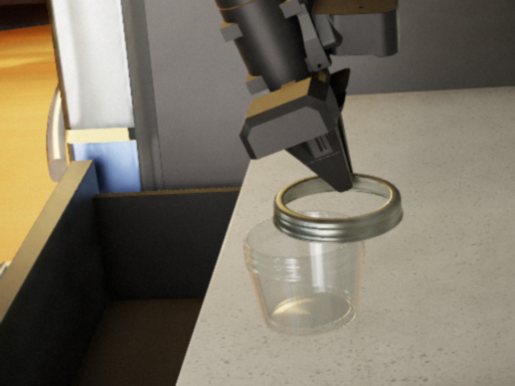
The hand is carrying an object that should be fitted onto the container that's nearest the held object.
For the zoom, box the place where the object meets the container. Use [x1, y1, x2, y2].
[200, 86, 500, 386]
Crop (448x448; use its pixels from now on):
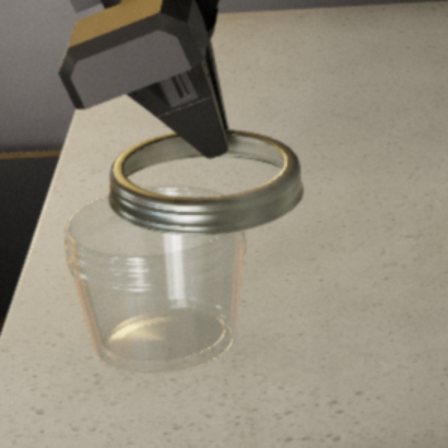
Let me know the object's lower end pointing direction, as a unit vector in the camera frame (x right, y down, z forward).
[0.07, 0.92, 0.39]
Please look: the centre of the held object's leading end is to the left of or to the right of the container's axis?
right
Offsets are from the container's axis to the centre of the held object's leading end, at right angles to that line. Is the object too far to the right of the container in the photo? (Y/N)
Y
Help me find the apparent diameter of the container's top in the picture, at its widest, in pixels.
178 px
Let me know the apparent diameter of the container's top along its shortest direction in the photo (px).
71 px
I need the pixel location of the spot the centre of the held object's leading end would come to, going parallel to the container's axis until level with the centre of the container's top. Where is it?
(208, 216)
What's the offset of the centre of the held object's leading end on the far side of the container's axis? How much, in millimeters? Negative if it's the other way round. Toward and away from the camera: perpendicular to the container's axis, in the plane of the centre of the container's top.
-2
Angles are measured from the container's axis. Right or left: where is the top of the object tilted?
right
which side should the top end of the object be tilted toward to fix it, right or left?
left
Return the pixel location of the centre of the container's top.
(153, 219)
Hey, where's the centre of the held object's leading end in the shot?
(205, 194)
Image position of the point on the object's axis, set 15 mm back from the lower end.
(204, 164)
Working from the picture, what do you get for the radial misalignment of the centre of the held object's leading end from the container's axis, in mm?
25 mm
